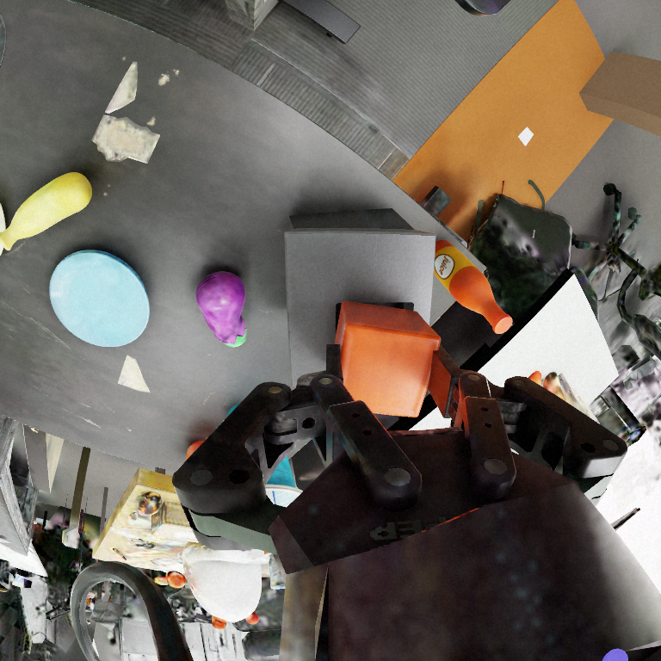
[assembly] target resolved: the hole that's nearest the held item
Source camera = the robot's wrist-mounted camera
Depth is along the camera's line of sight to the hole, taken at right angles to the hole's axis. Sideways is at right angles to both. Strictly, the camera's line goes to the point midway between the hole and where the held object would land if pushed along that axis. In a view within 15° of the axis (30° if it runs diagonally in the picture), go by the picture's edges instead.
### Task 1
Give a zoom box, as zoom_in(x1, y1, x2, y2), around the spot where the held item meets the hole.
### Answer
zoom_in(310, 280, 450, 420)
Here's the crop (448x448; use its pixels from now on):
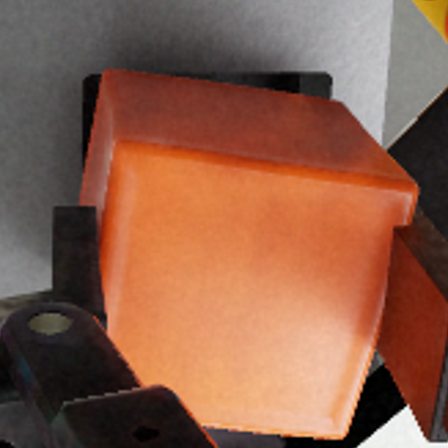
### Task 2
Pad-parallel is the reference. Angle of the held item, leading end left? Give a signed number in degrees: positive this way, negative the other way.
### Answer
0
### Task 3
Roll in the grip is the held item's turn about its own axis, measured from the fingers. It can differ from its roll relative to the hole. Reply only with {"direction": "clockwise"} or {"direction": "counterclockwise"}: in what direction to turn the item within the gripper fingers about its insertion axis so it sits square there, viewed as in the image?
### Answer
{"direction": "counterclockwise"}
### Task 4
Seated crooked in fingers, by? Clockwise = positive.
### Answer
+9°
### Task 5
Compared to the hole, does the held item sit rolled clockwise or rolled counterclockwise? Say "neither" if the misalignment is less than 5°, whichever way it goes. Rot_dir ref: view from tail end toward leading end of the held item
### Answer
clockwise
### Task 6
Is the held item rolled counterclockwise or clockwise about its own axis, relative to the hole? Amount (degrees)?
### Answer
9° clockwise
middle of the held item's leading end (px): (203, 195)
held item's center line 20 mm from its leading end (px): (217, 238)
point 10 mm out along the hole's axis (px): (211, 209)
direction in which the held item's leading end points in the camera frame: [-0.01, -0.35, 0.94]
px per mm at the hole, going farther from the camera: 4.8
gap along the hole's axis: 2.0 mm
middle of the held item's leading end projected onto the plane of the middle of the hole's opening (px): (201, 191)
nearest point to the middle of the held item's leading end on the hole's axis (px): (206, 193)
